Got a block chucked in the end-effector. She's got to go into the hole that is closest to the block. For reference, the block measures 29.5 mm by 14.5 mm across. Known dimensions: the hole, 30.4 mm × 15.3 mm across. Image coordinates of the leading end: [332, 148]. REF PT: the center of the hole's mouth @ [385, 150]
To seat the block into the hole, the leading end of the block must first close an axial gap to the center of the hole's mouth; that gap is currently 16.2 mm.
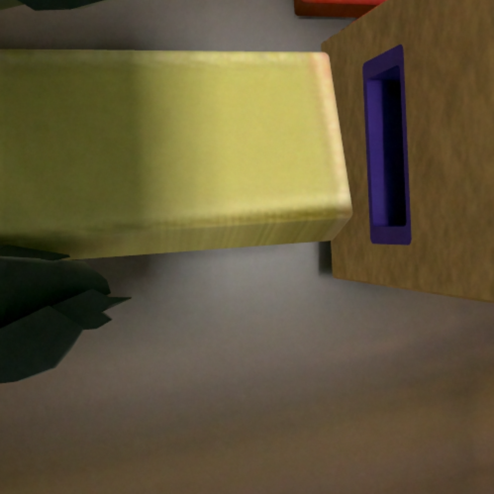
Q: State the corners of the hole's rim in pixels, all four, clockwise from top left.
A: [366, 79], [399, 63], [406, 226], [373, 227]
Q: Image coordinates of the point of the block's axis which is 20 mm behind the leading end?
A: [214, 152]
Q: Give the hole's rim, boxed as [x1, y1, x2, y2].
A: [366, 63, 406, 227]
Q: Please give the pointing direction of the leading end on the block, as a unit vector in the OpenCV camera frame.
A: [0.95, -0.08, 0.31]
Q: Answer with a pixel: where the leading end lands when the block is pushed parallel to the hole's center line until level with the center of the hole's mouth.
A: [414, 148]
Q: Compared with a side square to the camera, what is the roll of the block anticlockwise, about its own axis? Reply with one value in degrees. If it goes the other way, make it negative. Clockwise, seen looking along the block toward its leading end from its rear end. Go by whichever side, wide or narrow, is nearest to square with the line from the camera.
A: 22.5
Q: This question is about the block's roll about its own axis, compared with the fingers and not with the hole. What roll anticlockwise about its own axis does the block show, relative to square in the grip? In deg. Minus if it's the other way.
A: 19.9
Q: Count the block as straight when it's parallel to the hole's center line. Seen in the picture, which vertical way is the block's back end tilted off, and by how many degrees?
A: Down, 1.6°
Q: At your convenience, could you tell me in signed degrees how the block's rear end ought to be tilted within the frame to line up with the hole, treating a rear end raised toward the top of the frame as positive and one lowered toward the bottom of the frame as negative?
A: +1.6°
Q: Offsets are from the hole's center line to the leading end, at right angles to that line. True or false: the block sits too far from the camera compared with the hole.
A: False
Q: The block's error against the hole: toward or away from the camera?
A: Toward
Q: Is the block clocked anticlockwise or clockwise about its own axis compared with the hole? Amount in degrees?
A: 17.3° anticlockwise
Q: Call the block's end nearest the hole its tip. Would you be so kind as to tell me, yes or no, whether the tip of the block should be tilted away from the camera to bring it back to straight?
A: Yes
